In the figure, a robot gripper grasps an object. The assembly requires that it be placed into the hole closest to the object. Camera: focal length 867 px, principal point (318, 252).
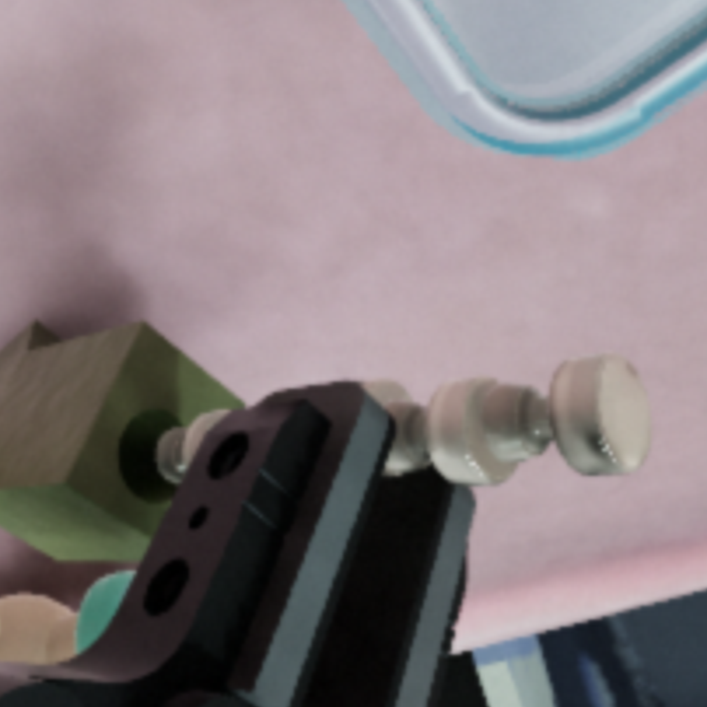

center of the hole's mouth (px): (156, 455)
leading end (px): (174, 456)
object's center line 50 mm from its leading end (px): (399, 435)
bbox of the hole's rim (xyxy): [118, 408, 192, 503]
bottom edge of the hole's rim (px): (159, 503)
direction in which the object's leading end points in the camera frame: [-0.70, 0.21, 0.68]
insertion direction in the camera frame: [-0.74, 0.22, 0.63]
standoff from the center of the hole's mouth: 0.25 cm
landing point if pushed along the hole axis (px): (165, 457)
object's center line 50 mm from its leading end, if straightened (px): (413, 430)
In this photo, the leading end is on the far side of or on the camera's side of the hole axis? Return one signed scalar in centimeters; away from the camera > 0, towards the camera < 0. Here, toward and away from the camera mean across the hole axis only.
0.18
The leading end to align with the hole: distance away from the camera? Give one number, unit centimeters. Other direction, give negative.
-0.18
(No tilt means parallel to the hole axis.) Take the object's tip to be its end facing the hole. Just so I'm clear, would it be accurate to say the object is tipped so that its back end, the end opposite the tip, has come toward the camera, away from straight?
Yes
